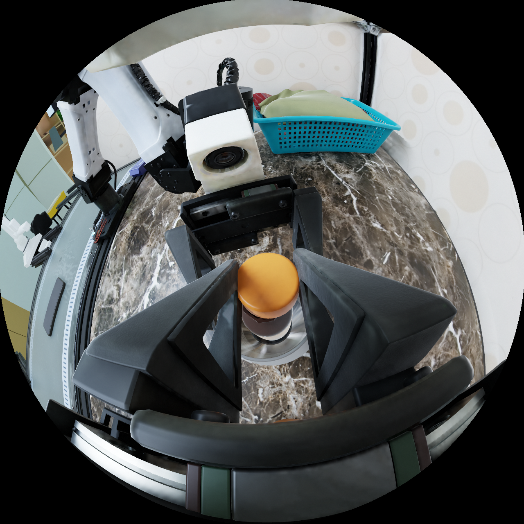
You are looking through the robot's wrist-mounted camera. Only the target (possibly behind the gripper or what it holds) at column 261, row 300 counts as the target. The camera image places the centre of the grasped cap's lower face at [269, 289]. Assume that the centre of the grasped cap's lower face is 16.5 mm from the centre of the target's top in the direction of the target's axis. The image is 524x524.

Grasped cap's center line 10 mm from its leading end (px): [267, 282]
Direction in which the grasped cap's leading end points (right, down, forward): [0.14, 0.52, 0.84]
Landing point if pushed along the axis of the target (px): [271, 298]
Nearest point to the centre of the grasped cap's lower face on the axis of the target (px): [258, 292]
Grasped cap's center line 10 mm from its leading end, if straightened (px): [267, 283]
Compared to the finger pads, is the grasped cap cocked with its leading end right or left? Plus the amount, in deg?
Right, 2 deg
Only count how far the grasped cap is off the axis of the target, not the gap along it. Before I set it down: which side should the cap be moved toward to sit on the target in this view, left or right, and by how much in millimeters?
Left, 6.1 millimeters
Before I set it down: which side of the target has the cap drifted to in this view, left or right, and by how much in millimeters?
Right, 6.1 millimeters
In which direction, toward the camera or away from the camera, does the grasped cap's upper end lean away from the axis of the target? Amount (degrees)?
Away, 4 deg
